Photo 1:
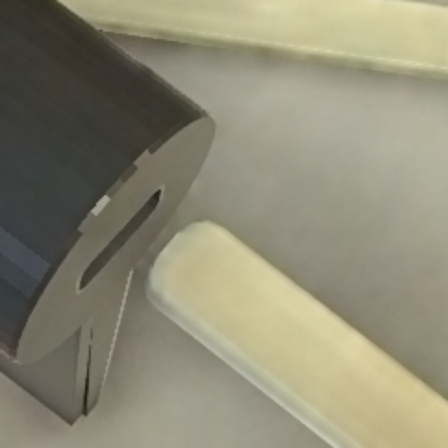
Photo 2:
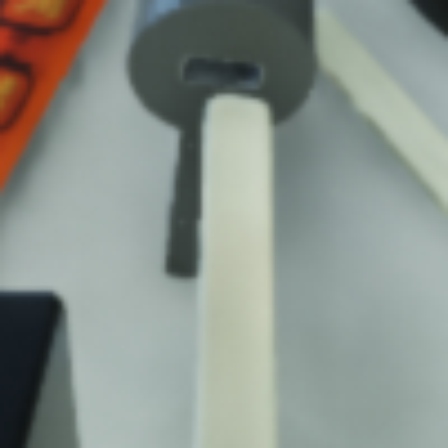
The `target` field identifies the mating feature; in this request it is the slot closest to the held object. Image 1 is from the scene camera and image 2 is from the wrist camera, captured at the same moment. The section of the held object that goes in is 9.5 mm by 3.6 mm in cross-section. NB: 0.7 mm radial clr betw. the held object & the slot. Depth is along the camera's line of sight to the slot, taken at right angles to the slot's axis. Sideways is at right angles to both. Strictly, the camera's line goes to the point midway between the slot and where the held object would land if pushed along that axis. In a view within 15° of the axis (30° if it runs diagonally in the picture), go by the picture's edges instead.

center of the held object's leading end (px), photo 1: (166, 247)
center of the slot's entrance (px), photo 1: (120, 239)
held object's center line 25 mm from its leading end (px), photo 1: (379, 414)
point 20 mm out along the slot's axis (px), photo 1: (296, 370)
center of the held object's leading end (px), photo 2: (237, 100)
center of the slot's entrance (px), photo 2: (221, 73)
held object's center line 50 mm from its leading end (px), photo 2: (235, 435)
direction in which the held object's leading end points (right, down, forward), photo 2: [0.03, -0.72, 0.69]
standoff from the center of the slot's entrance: 3.3 mm
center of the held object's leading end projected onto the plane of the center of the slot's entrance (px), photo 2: (237, 84)
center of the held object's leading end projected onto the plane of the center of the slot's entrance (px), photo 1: (137, 226)
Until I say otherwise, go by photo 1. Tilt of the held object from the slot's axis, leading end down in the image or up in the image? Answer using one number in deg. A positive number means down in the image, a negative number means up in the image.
-1
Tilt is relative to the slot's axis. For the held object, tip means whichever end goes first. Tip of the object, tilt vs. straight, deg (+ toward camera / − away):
6°
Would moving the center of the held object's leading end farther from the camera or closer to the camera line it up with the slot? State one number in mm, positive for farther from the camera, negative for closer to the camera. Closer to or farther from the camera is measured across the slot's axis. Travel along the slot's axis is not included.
-2.7
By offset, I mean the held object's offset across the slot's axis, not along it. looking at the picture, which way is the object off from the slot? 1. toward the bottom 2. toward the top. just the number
2
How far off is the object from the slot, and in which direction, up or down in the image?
1.8 mm up
